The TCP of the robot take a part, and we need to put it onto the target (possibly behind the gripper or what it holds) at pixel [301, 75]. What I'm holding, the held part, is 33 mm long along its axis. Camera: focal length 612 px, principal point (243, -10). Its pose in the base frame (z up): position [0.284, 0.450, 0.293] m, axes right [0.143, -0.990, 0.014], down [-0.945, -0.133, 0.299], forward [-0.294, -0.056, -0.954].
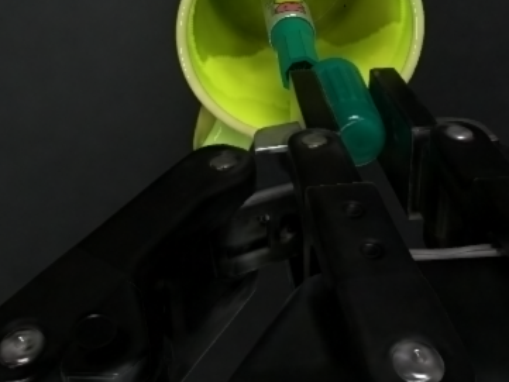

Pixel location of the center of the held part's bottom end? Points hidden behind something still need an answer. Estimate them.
(332, 85)
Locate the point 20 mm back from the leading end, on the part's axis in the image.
(346, 117)
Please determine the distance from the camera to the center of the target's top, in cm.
18.7 cm
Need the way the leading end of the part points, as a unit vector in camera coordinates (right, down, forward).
[-0.04, -0.27, 0.96]
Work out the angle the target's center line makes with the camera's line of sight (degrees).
26
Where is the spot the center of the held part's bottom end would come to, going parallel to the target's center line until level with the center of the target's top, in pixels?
(329, 74)
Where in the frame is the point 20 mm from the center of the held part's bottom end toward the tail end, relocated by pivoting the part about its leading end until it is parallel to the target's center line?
(344, 119)
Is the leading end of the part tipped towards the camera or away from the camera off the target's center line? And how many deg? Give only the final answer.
1° away
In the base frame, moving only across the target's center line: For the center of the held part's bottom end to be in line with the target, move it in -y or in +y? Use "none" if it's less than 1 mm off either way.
+y
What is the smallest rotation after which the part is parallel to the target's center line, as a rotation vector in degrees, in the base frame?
[-1, -2, 0]
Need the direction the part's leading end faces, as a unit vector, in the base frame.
[-0.03, 0.02, -1.00]
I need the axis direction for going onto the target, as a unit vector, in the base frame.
[0.00, 0.00, -1.00]
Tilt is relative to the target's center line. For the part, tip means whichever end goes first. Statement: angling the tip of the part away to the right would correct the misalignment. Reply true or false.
true
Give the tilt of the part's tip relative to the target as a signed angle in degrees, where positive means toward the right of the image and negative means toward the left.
-2°
